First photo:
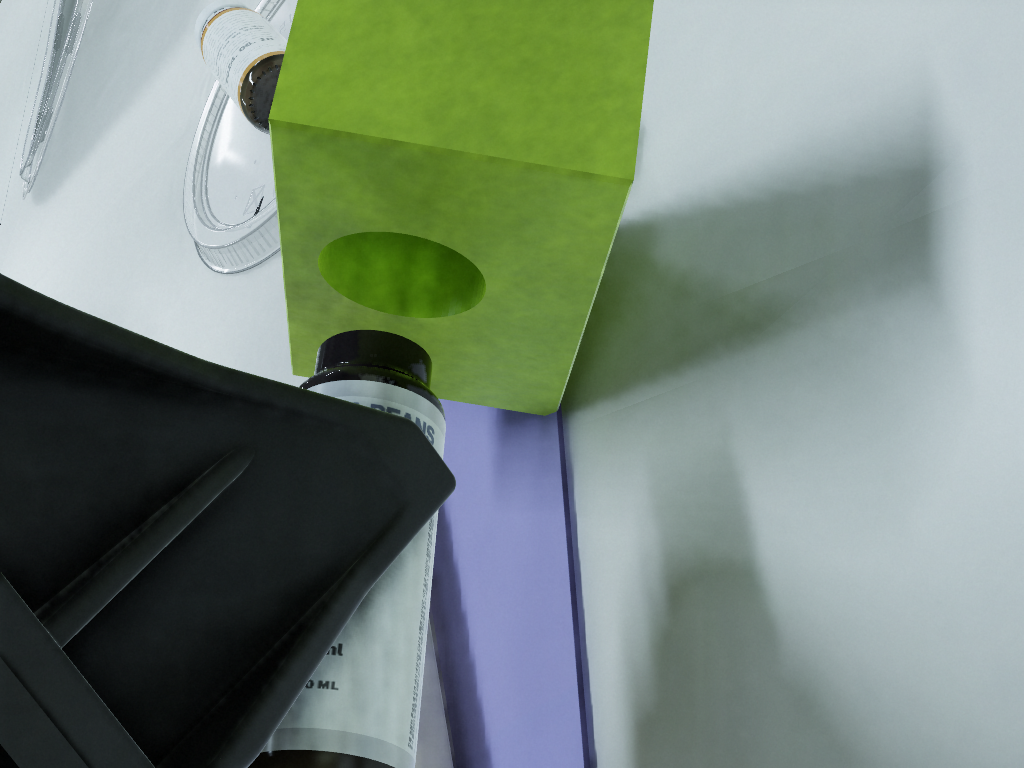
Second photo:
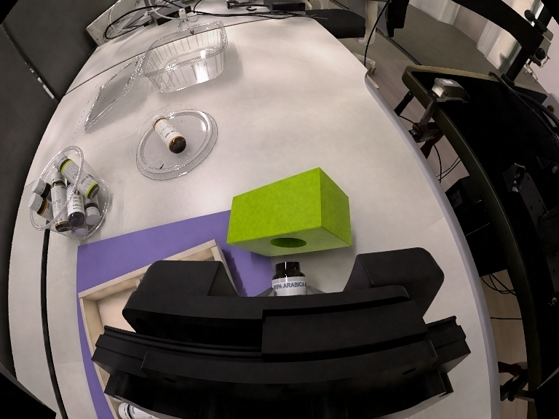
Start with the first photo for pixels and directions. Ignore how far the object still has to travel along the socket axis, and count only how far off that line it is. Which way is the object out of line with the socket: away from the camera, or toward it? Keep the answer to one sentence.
It is out of line toward the camera.

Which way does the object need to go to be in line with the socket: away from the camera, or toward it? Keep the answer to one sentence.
It needs to go away from the camera.

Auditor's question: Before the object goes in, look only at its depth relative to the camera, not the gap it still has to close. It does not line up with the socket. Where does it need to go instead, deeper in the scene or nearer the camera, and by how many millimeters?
Deeper in the scene, 1.4 mm

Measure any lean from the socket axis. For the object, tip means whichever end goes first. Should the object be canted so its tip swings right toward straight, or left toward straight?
Right

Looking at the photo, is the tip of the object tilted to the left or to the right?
To the left.

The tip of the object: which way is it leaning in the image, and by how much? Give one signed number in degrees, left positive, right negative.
3°

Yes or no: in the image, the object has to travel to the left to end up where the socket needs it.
No

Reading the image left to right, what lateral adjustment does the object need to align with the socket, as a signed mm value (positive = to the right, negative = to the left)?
+1.8 mm

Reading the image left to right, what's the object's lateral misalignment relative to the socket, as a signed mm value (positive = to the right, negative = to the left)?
-1.8 mm

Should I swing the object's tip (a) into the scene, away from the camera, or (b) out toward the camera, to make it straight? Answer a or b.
b

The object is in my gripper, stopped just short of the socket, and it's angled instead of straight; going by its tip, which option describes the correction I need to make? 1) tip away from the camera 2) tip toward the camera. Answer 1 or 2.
2
